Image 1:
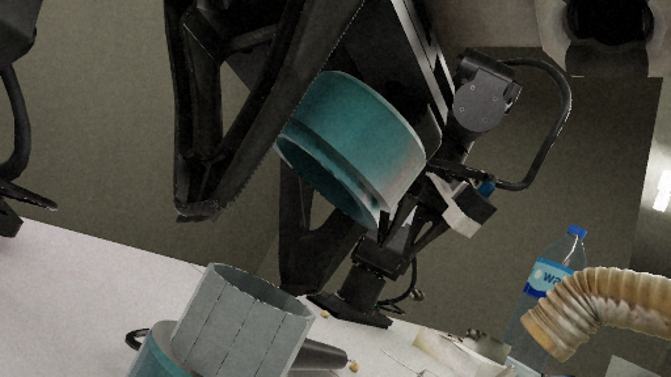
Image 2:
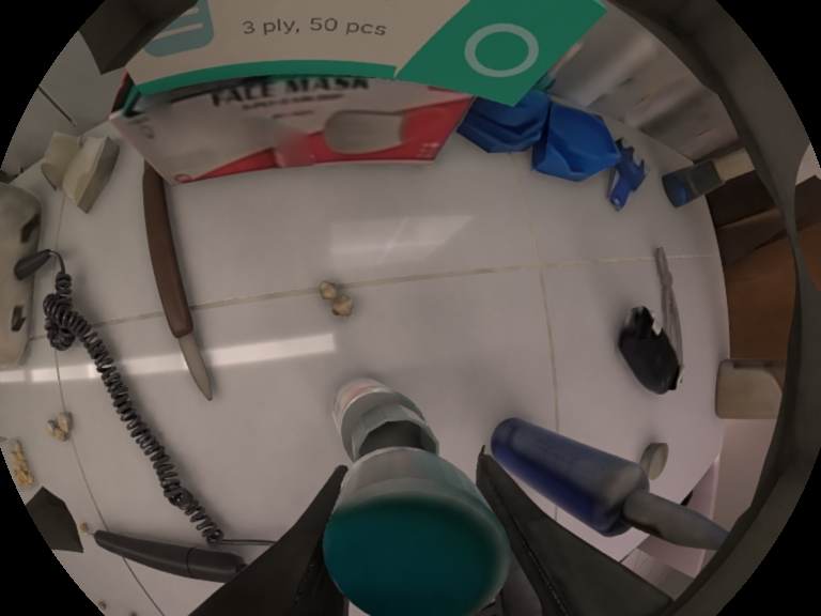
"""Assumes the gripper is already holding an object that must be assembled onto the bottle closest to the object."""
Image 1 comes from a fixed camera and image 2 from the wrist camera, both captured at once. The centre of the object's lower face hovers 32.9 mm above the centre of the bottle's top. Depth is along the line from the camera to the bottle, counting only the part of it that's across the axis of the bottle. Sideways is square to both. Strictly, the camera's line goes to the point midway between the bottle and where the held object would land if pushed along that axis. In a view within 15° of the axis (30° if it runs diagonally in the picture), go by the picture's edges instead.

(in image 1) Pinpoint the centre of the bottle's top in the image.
(262,289)
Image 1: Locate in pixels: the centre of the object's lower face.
(318,179)
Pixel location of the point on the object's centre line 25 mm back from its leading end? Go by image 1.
(375,117)
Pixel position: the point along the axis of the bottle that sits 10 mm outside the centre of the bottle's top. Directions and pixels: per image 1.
(280,255)
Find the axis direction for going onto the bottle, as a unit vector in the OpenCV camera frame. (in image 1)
[-0.46, 0.89, -0.09]
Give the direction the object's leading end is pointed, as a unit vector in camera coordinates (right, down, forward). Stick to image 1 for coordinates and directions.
[-0.66, 0.72, -0.20]
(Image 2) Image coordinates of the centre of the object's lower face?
(411,520)
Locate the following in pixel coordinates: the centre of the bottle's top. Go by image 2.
(398,457)
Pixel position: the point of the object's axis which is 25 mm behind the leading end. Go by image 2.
(408,580)
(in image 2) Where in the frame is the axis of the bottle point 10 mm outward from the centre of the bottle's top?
(404,468)
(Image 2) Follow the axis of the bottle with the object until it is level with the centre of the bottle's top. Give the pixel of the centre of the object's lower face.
(388,469)
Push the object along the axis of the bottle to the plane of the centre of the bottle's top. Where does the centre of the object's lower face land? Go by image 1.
(262,285)
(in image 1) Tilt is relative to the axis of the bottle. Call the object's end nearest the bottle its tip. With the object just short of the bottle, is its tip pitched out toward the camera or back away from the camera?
Out toward the camera
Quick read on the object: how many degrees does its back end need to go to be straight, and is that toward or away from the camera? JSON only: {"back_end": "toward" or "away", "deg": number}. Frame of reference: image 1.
{"back_end": "toward", "deg": 6}
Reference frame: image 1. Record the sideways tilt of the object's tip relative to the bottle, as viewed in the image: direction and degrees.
Left, 15°
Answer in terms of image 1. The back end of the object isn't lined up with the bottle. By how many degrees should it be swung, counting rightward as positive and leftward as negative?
-15°
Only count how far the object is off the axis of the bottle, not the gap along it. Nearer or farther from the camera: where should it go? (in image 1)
nearer
